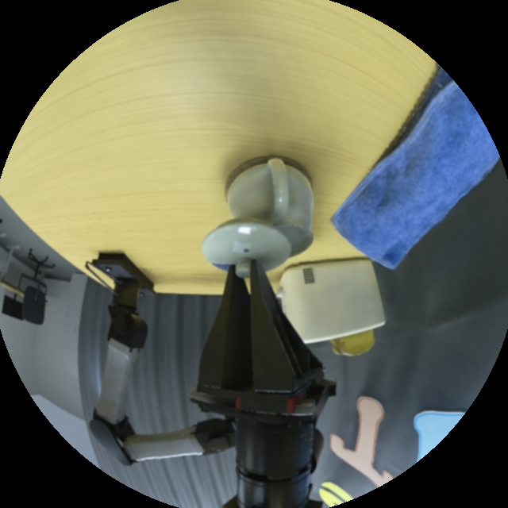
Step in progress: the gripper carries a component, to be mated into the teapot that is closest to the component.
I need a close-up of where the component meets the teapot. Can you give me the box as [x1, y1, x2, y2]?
[140, 110, 390, 360]
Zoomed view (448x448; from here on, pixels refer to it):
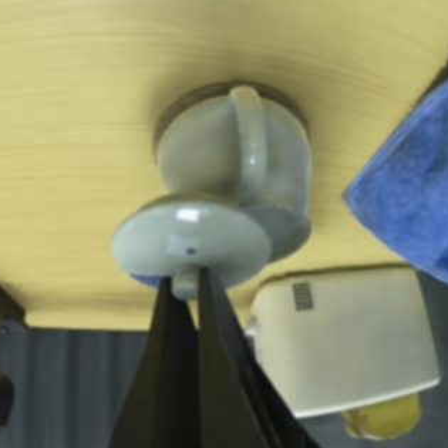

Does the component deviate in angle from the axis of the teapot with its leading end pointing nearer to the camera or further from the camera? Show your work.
Leading end at [191, 233]
20 mm back along its center line: [190, 275]
If it were straight, that would be at [194, 277]
The difference has a component of 2.4 px nearer to the camera
At about 1.07 px/mm, that's 2.4 / 1.07 = 2.2 mm
Its rear end leans asin(2.2 / 20) = 6° that way, so its leading end points further from the camera
So: further

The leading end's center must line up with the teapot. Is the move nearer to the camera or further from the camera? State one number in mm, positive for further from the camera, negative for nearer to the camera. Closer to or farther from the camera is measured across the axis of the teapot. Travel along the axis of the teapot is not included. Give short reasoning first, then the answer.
Leading end at [191, 233], teapot at [247, 242]
Gap along the axis ≈ 4.5 mm
Pushed straight in, it lands at [191, 224]
Its miss has a component of 23.9 px nearer to the camera
Scale that way ≈ 1.14 px/mm
Offset = 23.9 / 1.14 = 21.0 mm
So: 21.0
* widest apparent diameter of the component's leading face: 124 px
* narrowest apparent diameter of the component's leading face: 76 px
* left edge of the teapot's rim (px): [186, 248]
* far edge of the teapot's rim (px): [246, 267]
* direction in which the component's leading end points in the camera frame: [0.00, -0.84, 0.54]
